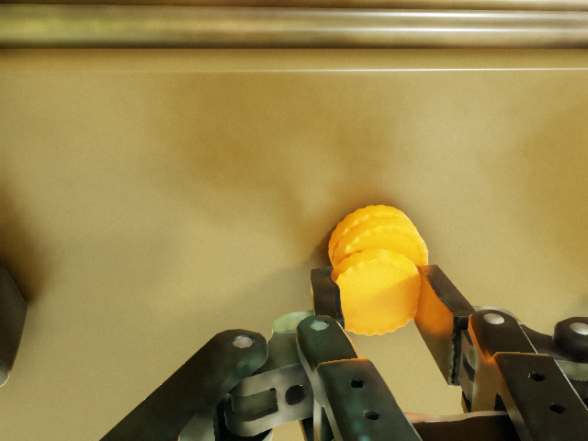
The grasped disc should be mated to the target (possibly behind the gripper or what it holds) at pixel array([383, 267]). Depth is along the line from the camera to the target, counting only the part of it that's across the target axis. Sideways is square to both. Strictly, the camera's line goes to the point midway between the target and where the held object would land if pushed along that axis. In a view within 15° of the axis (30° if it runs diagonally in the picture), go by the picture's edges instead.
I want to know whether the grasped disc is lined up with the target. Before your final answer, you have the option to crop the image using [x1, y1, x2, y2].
[250, 150, 470, 370]
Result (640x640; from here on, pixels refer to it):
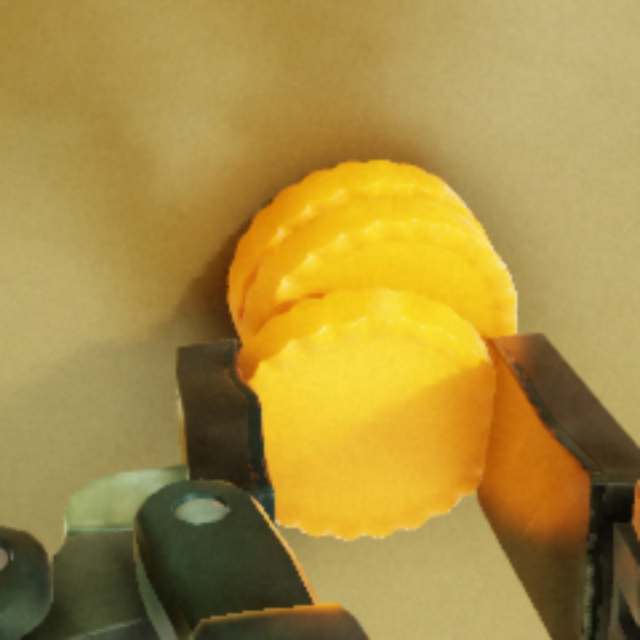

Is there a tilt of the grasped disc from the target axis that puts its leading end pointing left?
no

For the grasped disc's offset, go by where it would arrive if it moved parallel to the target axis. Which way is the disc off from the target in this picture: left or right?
left

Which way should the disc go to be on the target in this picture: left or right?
right

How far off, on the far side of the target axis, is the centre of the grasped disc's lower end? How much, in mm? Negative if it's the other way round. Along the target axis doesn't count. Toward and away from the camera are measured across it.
3

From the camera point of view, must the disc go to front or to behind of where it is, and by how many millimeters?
To front, 3 mm

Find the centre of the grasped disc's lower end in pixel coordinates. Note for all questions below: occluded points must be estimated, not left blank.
(356, 398)

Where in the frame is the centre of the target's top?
(387, 341)

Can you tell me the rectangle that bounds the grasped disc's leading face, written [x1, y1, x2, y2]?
[220, 285, 493, 501]

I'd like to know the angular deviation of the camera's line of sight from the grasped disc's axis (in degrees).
40

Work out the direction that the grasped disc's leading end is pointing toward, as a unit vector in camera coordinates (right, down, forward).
[-0.03, -0.51, 0.86]

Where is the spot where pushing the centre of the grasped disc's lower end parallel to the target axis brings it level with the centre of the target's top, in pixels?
(349, 385)
